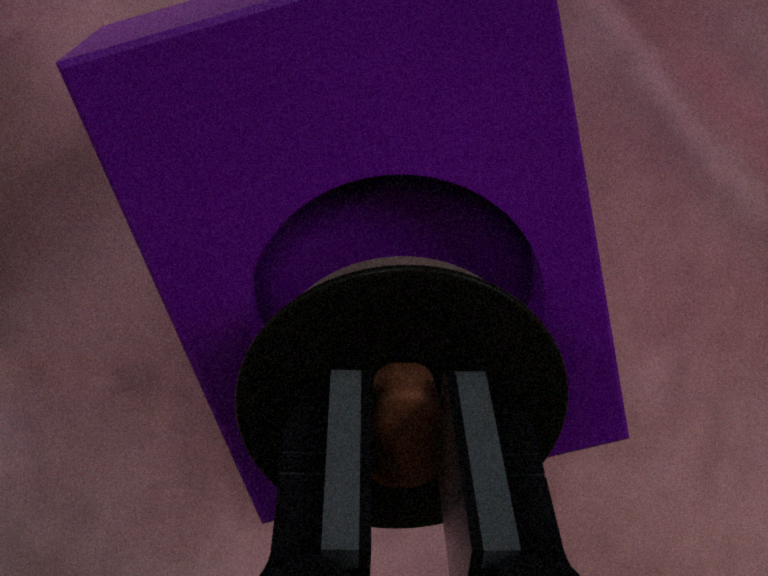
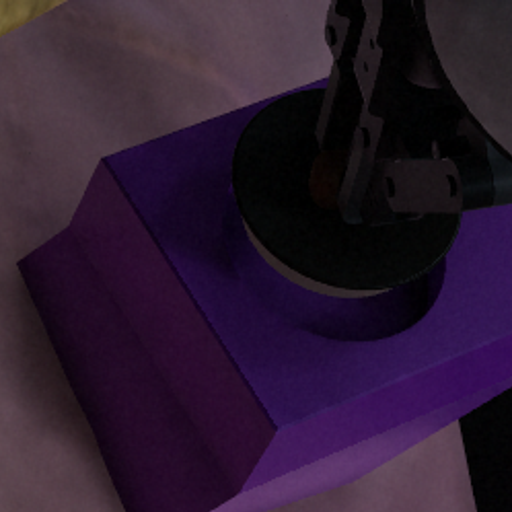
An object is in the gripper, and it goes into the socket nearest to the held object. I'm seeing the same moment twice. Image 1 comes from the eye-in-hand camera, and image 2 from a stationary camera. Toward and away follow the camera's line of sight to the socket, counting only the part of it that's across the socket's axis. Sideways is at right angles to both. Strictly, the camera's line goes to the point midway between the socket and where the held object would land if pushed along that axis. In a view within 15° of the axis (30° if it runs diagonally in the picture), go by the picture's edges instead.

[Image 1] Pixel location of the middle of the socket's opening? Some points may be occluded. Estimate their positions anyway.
(397, 315)
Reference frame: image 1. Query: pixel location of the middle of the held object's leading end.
(399, 366)
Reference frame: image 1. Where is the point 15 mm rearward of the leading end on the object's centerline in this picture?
(402, 417)
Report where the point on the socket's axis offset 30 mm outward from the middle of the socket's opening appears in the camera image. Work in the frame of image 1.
(405, 400)
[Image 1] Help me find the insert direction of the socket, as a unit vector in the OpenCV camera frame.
[-0.04, -0.47, 0.88]
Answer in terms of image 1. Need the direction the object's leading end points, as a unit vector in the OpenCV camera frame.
[-0.03, -0.52, 0.85]
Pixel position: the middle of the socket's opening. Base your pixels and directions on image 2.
(335, 240)
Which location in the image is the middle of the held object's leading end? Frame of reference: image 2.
(334, 215)
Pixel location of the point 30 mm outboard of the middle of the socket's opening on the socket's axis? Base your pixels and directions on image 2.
(372, 177)
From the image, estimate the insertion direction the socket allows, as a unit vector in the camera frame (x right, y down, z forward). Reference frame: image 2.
[-0.33, 0.48, 0.81]
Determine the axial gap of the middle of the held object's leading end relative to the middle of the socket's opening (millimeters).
12.5 mm
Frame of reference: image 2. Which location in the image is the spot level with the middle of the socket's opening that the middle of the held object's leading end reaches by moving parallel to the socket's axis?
(319, 240)
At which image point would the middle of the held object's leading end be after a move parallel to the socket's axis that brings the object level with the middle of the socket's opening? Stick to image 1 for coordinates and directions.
(395, 333)
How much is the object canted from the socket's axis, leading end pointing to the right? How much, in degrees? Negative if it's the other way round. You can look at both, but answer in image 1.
1
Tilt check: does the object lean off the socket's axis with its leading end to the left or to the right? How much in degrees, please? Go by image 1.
Right, 1 degree
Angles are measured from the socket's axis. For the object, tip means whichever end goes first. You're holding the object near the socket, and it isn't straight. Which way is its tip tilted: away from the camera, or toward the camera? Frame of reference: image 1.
toward
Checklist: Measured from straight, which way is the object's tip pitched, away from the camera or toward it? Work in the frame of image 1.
The tip is pitched 4° toward the camera.
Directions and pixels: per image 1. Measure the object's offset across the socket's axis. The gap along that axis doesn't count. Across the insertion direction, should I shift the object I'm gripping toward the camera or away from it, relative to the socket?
I should shift it toward the camera.
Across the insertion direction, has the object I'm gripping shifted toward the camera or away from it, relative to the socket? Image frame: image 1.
It has shifted away from the camera.
